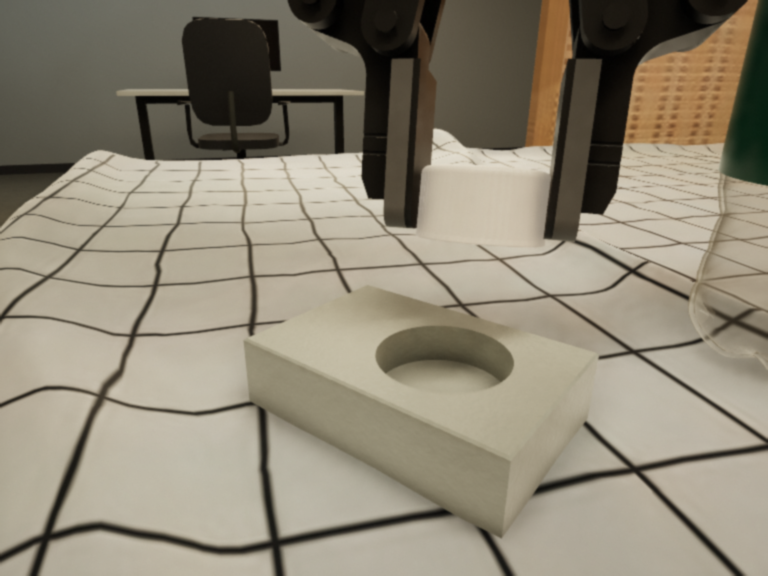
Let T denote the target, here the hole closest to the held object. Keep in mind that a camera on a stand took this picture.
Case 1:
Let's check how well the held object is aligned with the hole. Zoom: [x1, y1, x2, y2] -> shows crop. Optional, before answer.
[230, 60, 570, 400]
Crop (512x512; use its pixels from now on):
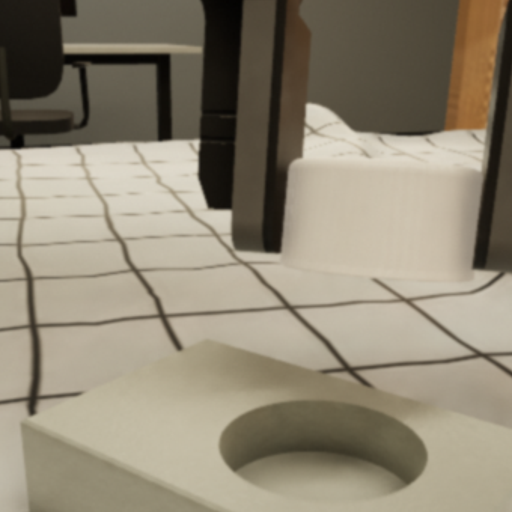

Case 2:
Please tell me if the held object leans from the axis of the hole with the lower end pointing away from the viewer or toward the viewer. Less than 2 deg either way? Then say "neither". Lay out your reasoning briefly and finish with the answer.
If it were straight, the held object would be seen about 74° from end-on
It's seen about 86° from end-on
Its back end leans 86 - 74 = 12° away from the viewer, so its lower end points toward the viewer
Answer: toward

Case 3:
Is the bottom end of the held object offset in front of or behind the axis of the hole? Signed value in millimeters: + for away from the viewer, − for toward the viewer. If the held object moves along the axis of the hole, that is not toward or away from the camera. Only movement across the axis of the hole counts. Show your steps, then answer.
Lower end at (374, 271), hole at (321, 444)
Gap along the axis ≈ 23.6 mm
Pushed straight in, it lands at (364, 401)
Its miss has a component of 46.8 px away from the viewer
Scale that way ≈ 2.75 px/mm
Offset = 46.8 / 2.75 = 17.0 mm
Answer: 17.0

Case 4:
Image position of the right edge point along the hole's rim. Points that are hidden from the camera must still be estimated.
(427, 453)

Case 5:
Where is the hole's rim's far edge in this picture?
(327, 400)

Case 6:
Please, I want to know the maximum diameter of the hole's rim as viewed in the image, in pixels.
208 px

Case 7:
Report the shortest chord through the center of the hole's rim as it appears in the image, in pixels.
101 px

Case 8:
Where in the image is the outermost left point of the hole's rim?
(220, 436)

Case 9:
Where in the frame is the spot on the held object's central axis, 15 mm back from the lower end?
(384, 178)

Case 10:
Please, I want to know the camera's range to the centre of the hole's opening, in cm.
12.6 cm

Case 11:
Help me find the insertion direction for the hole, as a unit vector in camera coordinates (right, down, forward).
[-0.01, 0.93, 0.37]

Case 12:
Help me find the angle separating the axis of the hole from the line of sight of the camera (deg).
61 deg

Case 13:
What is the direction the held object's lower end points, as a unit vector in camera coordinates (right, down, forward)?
[-0.07, 0.98, 0.17]
